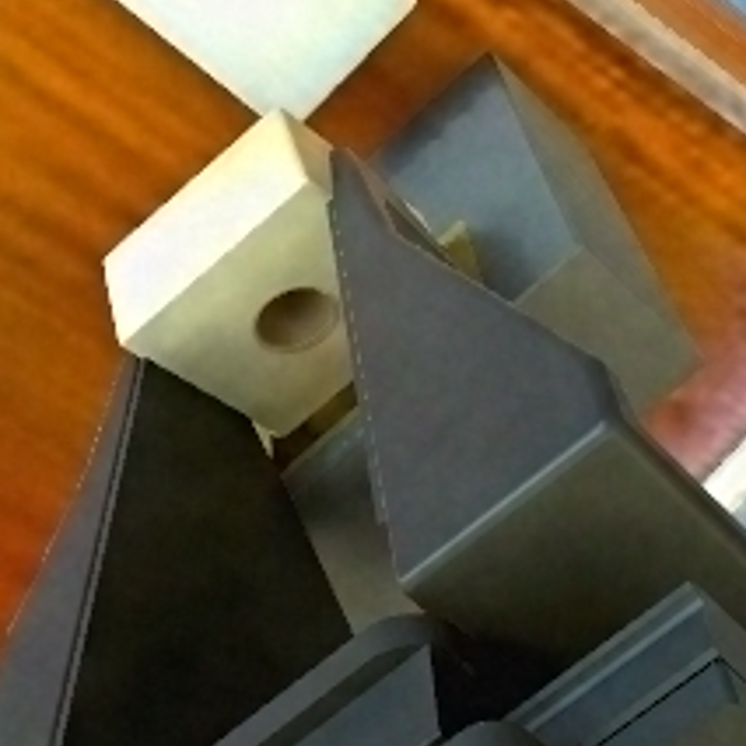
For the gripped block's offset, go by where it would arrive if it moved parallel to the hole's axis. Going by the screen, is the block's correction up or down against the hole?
The correction is down on the screen.
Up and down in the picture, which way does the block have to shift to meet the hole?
Down
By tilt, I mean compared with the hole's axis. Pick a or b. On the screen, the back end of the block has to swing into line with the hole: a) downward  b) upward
b
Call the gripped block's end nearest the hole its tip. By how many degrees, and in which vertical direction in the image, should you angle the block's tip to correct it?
6° down
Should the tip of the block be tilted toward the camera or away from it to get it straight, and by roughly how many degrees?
Toward the camera, 16°
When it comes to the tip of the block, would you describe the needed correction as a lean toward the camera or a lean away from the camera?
Toward
